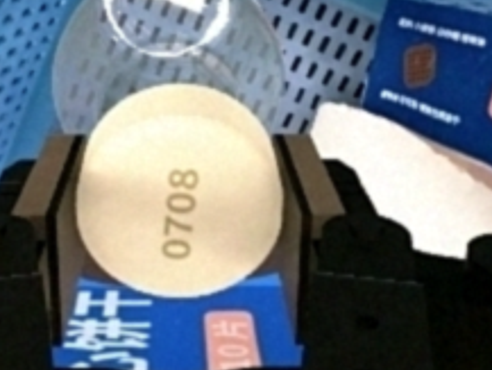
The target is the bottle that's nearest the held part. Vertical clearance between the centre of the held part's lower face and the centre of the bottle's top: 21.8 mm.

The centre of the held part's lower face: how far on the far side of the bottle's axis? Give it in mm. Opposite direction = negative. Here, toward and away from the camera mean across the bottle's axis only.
0.4

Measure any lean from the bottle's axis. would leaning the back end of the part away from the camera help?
no

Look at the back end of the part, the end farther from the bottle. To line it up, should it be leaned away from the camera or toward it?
Toward it

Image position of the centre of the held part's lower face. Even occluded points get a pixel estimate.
(179, 168)

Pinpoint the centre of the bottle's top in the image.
(169, 128)

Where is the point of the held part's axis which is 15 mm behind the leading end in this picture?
(179, 210)

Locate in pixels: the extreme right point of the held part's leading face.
(274, 167)

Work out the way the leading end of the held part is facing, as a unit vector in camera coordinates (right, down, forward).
[-0.01, -0.39, 0.92]

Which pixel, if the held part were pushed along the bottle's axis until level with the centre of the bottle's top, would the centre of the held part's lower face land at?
(178, 130)

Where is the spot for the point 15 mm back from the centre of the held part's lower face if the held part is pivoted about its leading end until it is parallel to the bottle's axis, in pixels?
(180, 201)
